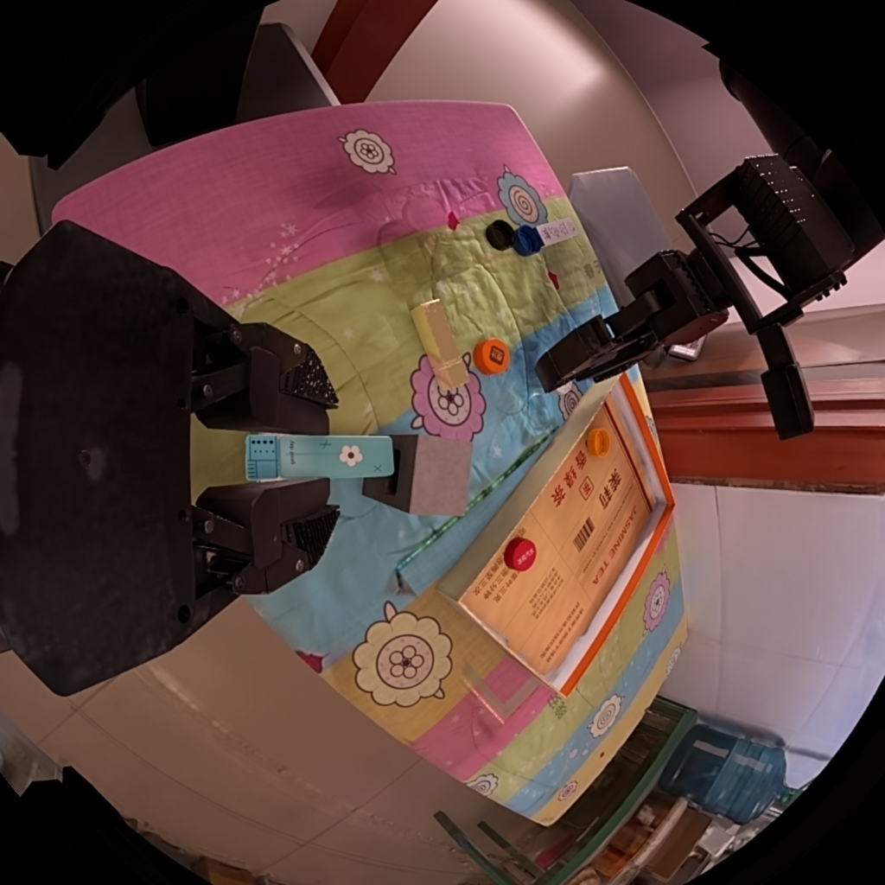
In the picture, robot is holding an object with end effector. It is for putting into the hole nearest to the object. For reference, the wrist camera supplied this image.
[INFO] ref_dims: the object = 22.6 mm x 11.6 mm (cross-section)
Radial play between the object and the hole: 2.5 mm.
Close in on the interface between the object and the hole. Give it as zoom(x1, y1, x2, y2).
zoom(220, 380, 420, 580)
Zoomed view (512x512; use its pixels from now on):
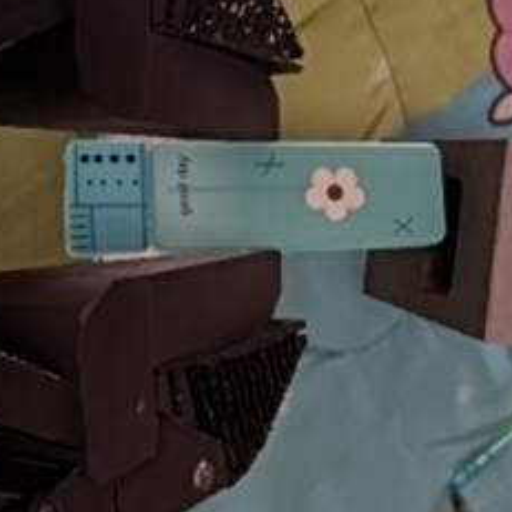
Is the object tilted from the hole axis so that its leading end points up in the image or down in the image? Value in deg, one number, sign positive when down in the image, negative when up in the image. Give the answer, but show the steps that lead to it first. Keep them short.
Leading end at (436, 194)
50 mm back along its center line: (217, 198)
If it were straight, that would be at (219, 167)
The difference has a component of 30.9 px down in the image
At about 4.85 px/mm, that's 30.9 / 4.85 = 6.4 mm
Its tail end leans asin(6.4 / 50) = 7° that way, so its leading end points up in the image
Answer: -7
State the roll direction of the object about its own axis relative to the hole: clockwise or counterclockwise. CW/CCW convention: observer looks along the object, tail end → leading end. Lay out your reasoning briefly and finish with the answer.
Across its leading end, its midline runs from (433, 147) to (440, 242)
Matched to the hole, that would run from (436, 146) to (436, 242)
So it's rolled about 10° counterclockwise
Answer: counterclockwise
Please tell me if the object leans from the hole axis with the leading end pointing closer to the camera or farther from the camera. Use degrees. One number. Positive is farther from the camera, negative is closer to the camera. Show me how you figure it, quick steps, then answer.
If it were straight, the object would be seen about 66° from end-on
It's seen about 66° from end-on
Its tail end leans 66 - 66 = 0°
Answer: 0
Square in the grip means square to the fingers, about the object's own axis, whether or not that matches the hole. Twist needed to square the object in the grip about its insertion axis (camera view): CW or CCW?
CW
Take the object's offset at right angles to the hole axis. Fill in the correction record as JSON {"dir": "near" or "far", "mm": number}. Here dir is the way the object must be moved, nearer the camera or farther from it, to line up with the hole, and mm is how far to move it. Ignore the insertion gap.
{"dir": "far", "mm": 2.6}
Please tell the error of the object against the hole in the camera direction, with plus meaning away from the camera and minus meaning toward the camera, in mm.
-2.6 mm
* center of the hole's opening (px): (441, 236)
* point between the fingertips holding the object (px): (262, 194)
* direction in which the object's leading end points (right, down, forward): [0.85, 0.00, 0.53]
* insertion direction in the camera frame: [0.84, 0.13, 0.53]
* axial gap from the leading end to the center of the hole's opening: 3.5 mm
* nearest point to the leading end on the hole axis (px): (427, 234)
